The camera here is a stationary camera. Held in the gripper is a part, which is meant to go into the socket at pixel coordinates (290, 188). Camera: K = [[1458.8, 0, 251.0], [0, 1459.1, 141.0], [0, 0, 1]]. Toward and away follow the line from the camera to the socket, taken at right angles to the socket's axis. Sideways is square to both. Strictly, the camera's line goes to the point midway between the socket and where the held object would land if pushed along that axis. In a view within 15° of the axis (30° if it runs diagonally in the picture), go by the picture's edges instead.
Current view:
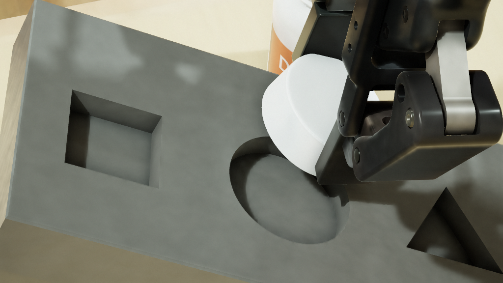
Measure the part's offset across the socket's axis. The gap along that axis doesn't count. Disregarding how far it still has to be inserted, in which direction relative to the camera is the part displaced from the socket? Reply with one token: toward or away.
away
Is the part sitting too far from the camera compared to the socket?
Yes
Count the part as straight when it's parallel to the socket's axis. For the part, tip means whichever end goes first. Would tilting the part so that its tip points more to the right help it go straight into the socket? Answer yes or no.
yes
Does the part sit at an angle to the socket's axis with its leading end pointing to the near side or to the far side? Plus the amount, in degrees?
0.3° to the far side
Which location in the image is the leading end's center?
(311, 127)
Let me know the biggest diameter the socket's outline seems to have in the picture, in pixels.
133
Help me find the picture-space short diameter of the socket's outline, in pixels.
91
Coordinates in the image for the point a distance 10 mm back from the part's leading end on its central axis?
(327, 113)
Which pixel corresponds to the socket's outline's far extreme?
(315, 152)
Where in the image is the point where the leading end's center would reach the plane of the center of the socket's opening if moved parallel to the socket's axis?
(302, 140)
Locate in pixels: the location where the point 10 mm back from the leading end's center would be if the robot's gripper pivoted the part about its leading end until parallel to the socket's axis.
(323, 110)
